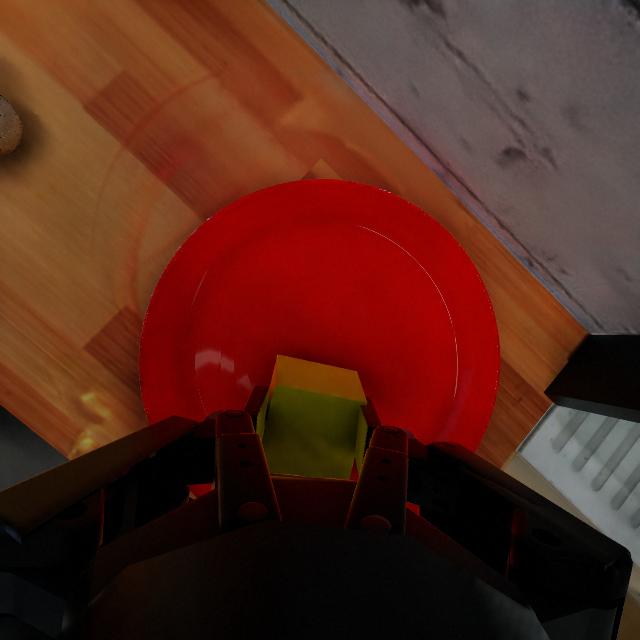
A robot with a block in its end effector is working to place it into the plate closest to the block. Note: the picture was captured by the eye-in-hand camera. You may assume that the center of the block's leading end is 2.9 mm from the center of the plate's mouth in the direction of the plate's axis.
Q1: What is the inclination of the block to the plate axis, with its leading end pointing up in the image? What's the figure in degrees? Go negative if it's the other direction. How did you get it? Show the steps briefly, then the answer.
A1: Leading end at (308, 402)
20 mm back along its center line: (314, 413)
If it were straight, that would be at (313, 411)
The difference has a component of 2.2 px down in the image
At about 2.32 px/mm, that's 2.2 / 2.32 = 0.9 mm
Its tail end leans asin(0.9 / 20) = 3° that way, so its leading end points up in the image
Answer: +3

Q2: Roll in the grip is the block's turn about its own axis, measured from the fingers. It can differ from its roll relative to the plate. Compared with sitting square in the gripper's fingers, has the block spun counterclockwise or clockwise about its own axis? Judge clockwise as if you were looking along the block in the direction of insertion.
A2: clockwise

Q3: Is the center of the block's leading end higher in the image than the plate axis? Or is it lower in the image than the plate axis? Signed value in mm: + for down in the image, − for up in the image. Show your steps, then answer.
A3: Leading end at (308, 402), plate at (332, 359)
Gap along the axis ≈ 2.9 mm
Pushed straight in, it lands at (307, 401)
Its miss has a component of 41.4 px down in the image
Scale that way ≈ 2.02 px/mm
Offset = 41.4 / 2.02 = 20.5 mm
Answer: +20.5

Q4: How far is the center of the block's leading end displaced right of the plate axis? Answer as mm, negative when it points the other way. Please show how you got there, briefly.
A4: Leading end at (308, 402), plate at (332, 359)
Gap along the axis ≈ 2.9 mm
Pushed straight in, it lands at (307, 401)
Its miss has a component of 24.4 px left
Scale that way ≈ 1.99 px/mm
Offset = 24.4 / 1.99 = 12.3 mm
Answer: -12.3

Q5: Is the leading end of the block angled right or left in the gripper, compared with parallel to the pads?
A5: left
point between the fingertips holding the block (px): (311, 410)
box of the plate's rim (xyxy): [143, 182, 497, 539]
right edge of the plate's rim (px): (497, 357)
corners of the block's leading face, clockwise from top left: (277, 354), (357, 371), (339, 449), (258, 435)
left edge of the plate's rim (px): (143, 361)
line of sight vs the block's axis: 16°
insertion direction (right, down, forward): [-0.14, 0.02, 0.99]
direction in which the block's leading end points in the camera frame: [-0.15, -0.03, 0.99]
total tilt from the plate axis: 3°
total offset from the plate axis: 23.9 mm
